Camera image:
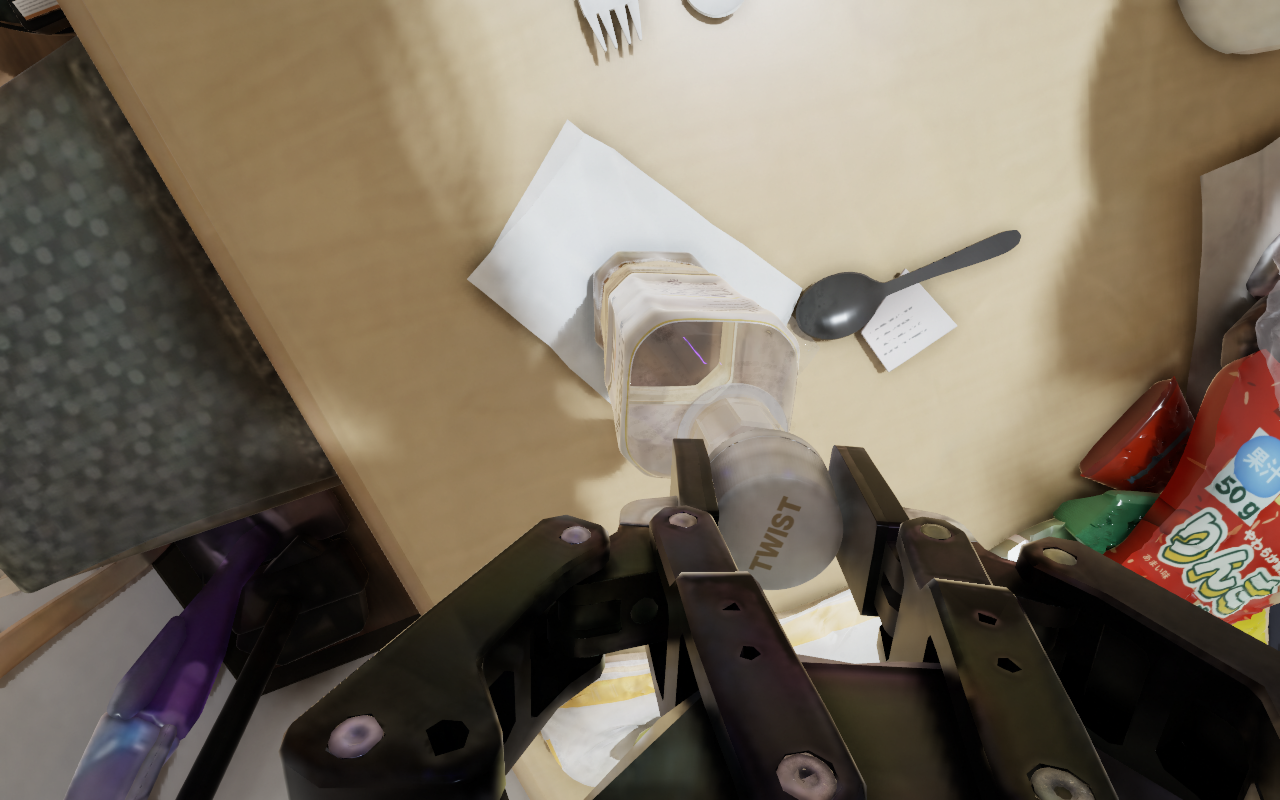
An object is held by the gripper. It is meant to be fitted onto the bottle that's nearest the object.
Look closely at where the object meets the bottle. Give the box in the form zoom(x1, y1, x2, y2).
zoom(620, 330, 860, 570)
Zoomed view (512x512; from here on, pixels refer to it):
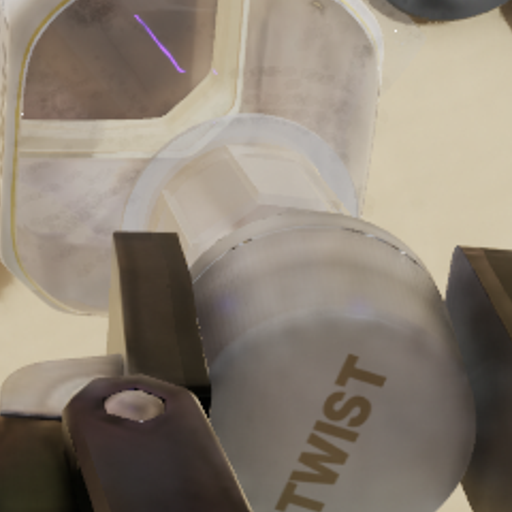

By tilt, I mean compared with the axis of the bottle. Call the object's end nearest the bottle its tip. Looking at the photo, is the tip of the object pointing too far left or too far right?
It's pointing too far right.

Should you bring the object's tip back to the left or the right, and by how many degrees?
The left, 8°

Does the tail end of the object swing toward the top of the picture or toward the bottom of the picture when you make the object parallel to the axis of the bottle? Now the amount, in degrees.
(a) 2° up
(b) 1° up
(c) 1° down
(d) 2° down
a

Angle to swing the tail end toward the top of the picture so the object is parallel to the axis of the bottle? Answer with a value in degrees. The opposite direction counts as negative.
+2

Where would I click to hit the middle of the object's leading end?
[303, 338]

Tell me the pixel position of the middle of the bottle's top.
[278, 292]

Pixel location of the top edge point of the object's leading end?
[312, 209]

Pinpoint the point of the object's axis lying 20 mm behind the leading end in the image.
[330, 432]

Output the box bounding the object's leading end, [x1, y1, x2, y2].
[163, 211, 443, 457]

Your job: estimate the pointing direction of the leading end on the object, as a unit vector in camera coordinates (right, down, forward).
[0.02, -0.36, 0.93]

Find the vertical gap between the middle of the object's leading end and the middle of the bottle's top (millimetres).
12.2 mm

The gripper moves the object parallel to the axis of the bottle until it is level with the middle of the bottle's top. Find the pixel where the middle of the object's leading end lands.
[275, 294]

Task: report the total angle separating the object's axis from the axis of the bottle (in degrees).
8°
